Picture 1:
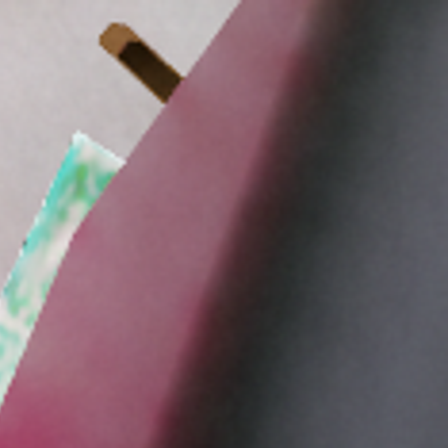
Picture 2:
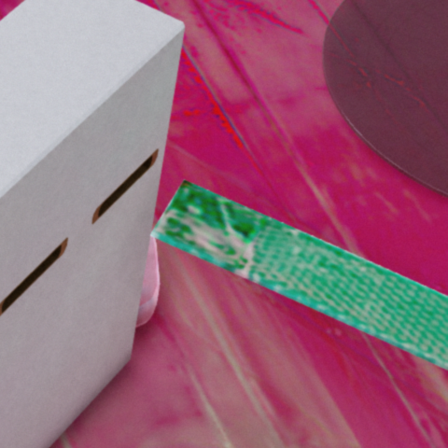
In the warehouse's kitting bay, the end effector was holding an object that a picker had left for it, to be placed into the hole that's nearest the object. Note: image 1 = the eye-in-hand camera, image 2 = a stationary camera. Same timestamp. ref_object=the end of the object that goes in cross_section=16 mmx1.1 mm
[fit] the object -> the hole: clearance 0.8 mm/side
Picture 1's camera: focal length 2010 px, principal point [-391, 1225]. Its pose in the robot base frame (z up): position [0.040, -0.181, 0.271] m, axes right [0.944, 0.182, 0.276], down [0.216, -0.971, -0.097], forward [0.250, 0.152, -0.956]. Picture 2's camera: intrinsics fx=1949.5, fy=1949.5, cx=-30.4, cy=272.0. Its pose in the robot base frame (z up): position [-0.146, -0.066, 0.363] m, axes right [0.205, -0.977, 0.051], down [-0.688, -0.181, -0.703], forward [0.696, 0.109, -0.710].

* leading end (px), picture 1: [151, 183]
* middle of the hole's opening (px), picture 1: [199, 115]
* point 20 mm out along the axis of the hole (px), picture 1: [85, 275]
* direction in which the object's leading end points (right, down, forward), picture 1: [0.44, -0.89, 0.08]
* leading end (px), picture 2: [167, 207]
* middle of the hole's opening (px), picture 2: [125, 185]
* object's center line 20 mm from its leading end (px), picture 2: [270, 256]
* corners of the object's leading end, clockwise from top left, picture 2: [183, 179], [182, 182], [150, 235], [151, 231]
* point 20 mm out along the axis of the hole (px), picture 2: [222, 235]
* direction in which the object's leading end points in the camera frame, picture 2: [-0.88, -0.44, 0.18]
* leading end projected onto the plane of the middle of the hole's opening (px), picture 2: [125, 185]
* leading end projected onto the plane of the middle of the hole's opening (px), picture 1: [199, 115]

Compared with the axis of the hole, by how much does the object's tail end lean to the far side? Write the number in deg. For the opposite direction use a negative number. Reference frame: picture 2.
12

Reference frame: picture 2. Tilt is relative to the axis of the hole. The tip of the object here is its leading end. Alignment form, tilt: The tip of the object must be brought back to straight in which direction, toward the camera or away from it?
The tip must be brought back 12° away from the camera.

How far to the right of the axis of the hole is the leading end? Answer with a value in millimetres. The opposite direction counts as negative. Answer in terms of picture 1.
0.0

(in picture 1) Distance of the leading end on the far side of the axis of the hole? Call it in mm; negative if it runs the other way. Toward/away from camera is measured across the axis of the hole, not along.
0.0
